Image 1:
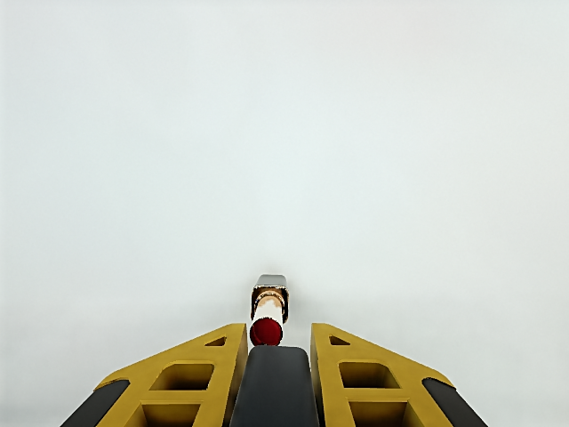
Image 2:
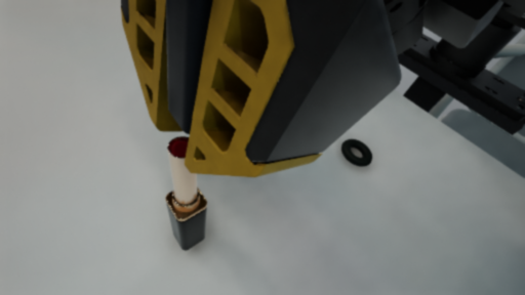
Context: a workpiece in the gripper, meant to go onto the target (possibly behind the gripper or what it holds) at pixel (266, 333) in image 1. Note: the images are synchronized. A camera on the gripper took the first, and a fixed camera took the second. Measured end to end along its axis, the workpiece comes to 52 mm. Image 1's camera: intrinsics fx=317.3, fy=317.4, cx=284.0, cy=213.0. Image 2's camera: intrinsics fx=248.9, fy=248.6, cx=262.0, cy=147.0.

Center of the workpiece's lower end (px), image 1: (277, 376)
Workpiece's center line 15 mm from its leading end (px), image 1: (275, 414)
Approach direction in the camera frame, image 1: [-0.02, 0.09, 1.00]
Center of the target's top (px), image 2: (182, 146)
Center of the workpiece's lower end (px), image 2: (197, 114)
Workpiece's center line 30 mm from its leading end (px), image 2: (206, 20)
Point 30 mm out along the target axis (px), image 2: (175, 68)
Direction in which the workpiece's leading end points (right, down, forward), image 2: [-0.26, 0.62, 0.74]
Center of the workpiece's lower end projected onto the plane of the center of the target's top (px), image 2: (197, 131)
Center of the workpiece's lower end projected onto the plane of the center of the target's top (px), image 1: (277, 363)
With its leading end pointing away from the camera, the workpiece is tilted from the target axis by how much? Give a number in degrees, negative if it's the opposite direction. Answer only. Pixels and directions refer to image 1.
-4
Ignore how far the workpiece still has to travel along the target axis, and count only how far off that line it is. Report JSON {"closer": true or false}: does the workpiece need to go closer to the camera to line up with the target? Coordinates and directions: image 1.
{"closer": true}
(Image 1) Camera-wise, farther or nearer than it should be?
Farther
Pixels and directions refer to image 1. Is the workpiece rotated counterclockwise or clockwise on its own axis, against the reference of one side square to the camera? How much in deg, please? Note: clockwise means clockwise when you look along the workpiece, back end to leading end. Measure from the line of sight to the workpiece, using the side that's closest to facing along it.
0°
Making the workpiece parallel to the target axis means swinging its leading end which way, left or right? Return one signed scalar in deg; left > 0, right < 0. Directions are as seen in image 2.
-4
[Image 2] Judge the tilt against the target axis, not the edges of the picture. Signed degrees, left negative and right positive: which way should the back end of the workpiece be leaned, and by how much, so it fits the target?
-4°
